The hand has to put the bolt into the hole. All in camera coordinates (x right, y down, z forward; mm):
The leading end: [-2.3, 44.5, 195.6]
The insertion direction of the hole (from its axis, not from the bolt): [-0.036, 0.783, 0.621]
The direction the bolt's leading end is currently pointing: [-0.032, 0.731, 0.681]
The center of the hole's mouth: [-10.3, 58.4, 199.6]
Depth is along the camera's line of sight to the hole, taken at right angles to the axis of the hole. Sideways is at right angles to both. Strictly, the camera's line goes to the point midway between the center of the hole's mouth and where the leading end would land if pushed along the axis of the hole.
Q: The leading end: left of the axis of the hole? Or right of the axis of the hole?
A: Right
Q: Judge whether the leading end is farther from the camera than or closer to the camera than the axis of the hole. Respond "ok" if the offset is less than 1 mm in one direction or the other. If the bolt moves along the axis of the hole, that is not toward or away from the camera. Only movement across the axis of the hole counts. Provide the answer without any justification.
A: Farther
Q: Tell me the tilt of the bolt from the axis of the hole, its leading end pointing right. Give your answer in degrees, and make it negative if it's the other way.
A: 0
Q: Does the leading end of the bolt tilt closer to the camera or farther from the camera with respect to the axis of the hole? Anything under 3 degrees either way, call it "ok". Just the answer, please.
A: Farther
